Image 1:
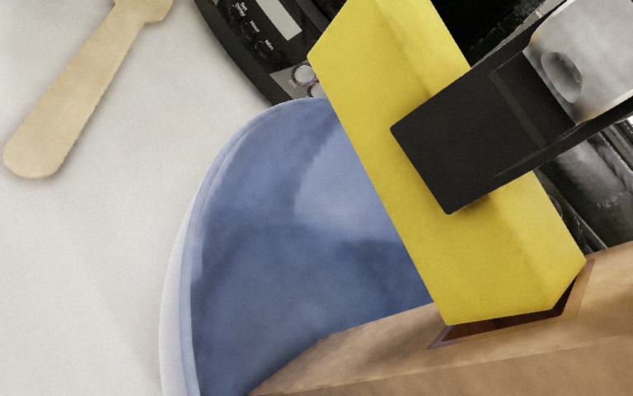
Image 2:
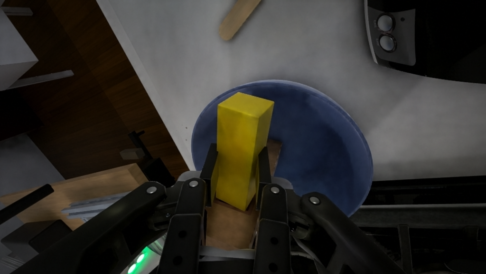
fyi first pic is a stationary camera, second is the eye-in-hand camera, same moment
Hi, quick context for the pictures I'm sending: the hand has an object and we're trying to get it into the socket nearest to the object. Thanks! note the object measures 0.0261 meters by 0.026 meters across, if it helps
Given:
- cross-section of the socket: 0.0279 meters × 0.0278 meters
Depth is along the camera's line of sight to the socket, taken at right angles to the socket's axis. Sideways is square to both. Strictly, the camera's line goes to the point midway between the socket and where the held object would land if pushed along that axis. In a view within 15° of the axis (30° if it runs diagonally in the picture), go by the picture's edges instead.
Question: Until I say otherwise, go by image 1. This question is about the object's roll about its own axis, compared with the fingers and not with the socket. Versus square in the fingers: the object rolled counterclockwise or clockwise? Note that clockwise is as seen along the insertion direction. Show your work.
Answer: Across its leading end, its midline runs from (470, 304) to (572, 283)
Square in the fingers, that would run from (464, 312) to (574, 275)
So it's rolled about 24° clockwise
Answer: clockwise
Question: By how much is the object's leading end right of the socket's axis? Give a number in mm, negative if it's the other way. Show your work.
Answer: Leading end at (515, 295), socket at (511, 303)
Gap along the axis ≈ 1.5 mm
Pushed straight in, it lands at (519, 300)
Its miss has a component of 8.5 px right
Scale that way ≈ 4.4 px/mm
Offset = 8.5 / 4.4 = 1.9 mm
Answer: +1.9
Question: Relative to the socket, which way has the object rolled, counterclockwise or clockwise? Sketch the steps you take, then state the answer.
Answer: Across its leading end, its midline runs from (470, 304) to (572, 283)
Matched to the socket, that would run from (467, 306) to (574, 280)
So it's rolled about 7° clockwise
Answer: clockwise
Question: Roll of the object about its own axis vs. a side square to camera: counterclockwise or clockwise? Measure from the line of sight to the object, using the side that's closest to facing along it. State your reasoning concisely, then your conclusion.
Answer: Across its leading end, its midline runs from (470, 304) to (572, 283)
Square to the camera, that would run from (464, 314) to (572, 273)
So it's rolled about 31° clockwise
Answer: clockwise
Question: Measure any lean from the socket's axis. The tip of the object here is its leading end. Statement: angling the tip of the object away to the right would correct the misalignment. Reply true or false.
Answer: true
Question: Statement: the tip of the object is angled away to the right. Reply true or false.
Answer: false
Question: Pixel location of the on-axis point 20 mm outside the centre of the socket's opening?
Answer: (467, 230)
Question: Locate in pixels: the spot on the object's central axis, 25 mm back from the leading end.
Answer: (464, 202)
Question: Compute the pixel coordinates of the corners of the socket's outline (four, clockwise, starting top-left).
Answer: (479, 296), (581, 266), (561, 315), (440, 342)
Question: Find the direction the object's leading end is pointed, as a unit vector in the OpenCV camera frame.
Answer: [0.43, 0.89, -0.16]
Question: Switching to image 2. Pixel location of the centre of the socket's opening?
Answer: (237, 192)
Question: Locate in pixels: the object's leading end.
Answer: (237, 193)
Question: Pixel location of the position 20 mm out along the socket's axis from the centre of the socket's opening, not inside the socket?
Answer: (239, 174)
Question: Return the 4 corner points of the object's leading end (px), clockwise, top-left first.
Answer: (231, 177), (257, 188), (244, 212), (215, 197)
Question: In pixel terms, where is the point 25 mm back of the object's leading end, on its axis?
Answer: (239, 170)
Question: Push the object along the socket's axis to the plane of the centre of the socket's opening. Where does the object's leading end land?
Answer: (237, 194)
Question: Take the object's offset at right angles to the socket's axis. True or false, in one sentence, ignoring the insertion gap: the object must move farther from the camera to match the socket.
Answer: True, it must move farther from the camera.
